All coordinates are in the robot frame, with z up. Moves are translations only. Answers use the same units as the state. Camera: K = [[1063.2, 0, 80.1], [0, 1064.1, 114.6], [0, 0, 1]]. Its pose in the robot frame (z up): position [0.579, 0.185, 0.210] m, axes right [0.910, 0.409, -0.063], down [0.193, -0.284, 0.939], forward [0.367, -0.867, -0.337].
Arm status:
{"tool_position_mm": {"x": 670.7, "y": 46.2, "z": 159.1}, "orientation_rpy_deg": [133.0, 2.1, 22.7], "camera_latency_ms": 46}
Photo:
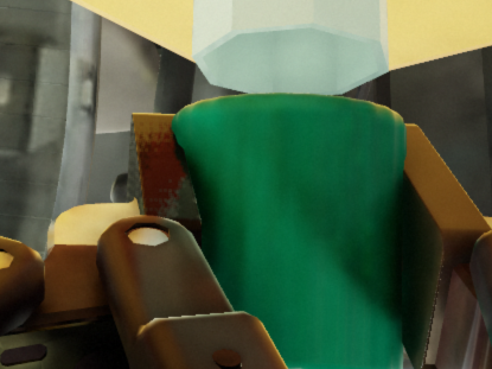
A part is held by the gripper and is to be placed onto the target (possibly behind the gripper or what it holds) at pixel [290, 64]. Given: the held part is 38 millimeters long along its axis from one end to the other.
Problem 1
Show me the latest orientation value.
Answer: [133.0, 2.1, 22.7]
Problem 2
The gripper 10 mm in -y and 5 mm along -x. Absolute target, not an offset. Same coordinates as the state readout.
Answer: {"x": 665.7, "y": 36.2, "z": 159.1}
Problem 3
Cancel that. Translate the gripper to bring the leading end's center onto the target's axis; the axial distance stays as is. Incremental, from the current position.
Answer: {"x": -2.8, "y": 4.9, "z": 0.0}
